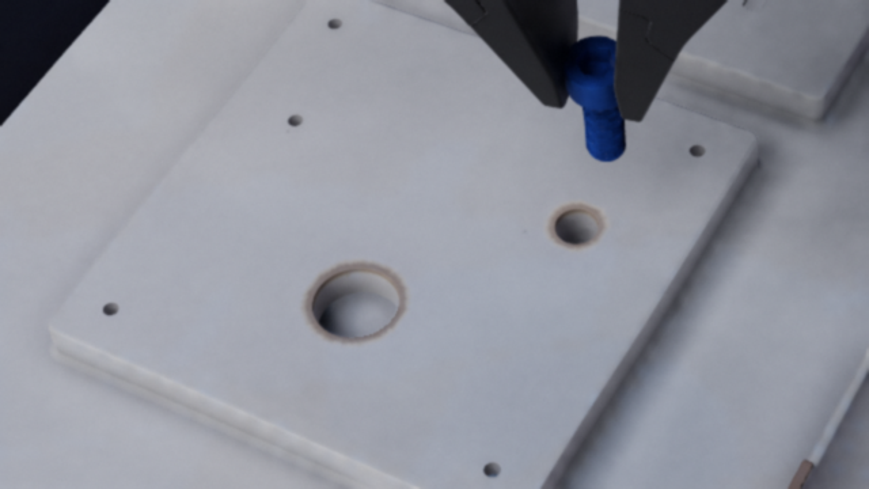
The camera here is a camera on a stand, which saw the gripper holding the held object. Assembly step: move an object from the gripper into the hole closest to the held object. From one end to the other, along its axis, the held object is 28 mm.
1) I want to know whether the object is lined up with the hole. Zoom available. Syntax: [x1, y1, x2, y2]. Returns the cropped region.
[490, 0, 790, 300]
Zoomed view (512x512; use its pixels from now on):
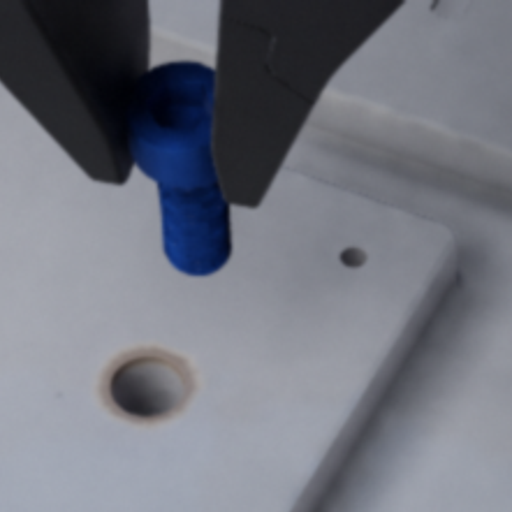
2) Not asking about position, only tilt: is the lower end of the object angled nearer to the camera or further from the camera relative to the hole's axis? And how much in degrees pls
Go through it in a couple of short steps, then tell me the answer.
Lower end at (197, 248)
20 mm back along its center line: (185, 146)
If it were straight, that would be at (193, 130)
The difference has a component of 13.9 px nearer to the camera
At about 6.52 px/mm, that's 13.9 / 6.52 = 2.1 mm
Its rear end leans asin(2.1 / 20) = 6° that way, so its lower end points further from the camera
Final answer: further, 6 degrees
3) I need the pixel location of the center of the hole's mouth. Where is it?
(147, 385)
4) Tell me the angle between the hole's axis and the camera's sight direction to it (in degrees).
40 degrees
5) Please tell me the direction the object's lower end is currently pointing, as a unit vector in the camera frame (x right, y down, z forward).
[0.13, 0.54, 0.83]
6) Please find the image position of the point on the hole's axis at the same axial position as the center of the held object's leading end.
(139, 236)
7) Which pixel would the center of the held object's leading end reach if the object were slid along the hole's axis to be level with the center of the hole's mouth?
(203, 397)
